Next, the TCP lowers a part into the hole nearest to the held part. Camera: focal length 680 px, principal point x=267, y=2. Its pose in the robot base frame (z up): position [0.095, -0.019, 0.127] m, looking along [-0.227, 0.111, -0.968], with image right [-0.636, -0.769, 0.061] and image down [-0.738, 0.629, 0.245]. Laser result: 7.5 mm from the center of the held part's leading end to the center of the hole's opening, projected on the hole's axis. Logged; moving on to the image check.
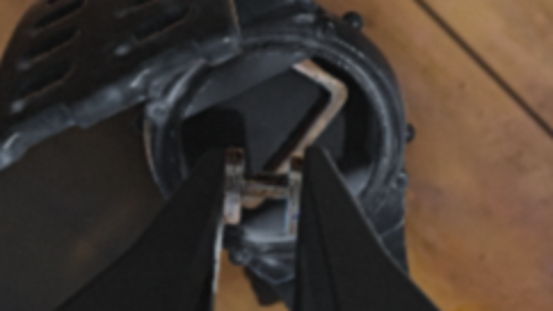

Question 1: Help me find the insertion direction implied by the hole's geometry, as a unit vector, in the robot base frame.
[0.00, 0.00, -1.00]
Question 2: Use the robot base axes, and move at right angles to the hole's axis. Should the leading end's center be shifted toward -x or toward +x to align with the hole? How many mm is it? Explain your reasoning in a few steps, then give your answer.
Move to the right ≈ 3.4 mm, along [-0.53, -0.85, 0.00]
Move further from the camera ≈ -2.5 mm, along [-0.85, 0.53, 0.00]
x: 3.4 × -0.53 + -2.5 × -0.85 = 0.3 mm
Final answer: 0.3 mm +x
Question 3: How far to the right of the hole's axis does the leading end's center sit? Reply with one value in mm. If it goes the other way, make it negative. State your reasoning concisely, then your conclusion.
Leading end at x=265, y=185, hole at x=280, y=148
Gap along the axis ≈ 7.5 mm
Pushed straight in, it lands at x=262, y=163
Its miss has a component of 19.5 px to the left
Scale that way ≈ 5.65 px/mm
Offset = 19.5 / 5.65 = 3.5 mm
Final answer: -3.5
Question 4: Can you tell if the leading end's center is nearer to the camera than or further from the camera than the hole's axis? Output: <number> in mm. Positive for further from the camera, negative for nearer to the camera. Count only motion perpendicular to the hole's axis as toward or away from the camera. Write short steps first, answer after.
Leading end at x=265, y=185, hole at x=280, y=148
Gap along the axis ≈ 7.5 mm
Pushed straight in, it lands at x=262, y=163
Its miss has a component of 12.8 px further from the camera
Scale that way ≈ 5.15 px/mm
Offset = 12.8 / 5.15 = 2.5 mm
Final answer: 2.5
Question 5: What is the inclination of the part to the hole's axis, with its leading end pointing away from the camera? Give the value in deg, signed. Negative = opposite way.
-4
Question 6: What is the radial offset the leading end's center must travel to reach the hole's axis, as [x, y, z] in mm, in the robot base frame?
[0.3, -4.2, 0.0]
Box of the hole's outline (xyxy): [178, 51, 380, 238]
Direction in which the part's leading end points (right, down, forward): [0.05, -0.32, 0.95]
